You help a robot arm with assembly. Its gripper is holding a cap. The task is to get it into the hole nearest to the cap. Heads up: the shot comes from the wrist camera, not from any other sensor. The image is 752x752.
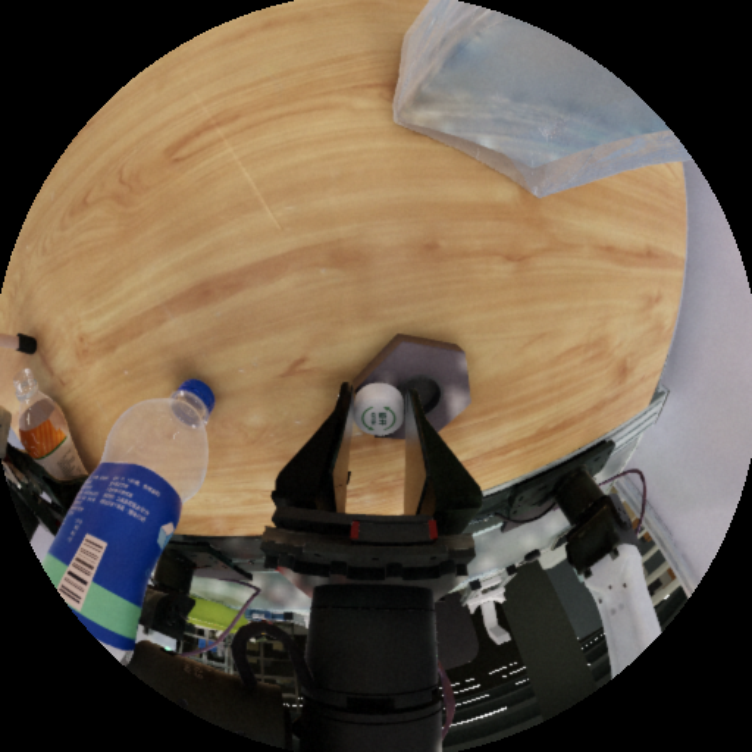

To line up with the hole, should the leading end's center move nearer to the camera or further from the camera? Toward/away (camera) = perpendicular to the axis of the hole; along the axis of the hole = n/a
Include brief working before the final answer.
Leading end at [378, 402], hole at [418, 398]
Gap along the axis ≈ 4.0 mm
Pushed straight in, it lands at [377, 399]
Its miss has a component of 13.8 px nearer to the camera
Scale that way ≈ 1.23 px/mm
Offset = 13.8 / 1.23 = 11.2 mm
Final answer: Further
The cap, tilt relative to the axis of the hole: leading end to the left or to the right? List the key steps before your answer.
Leading end at [378, 402]
10 mm back along its center line: [378, 413]
If it were straight, that would be at [381, 412]
The difference has a component of 2.9 px to the left
At about 1.68 px/mm, that's 2.9 / 1.68 = 1.7 mm
Its rear end leans asin(1.7 / 10) = 10° that way, so its leading end points to the right
Final answer: Right
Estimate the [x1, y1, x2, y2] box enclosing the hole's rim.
[395, 377, 440, 417]
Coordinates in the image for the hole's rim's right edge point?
[440, 389]
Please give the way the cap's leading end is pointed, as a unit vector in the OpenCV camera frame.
[0.02, -0.54, 0.84]
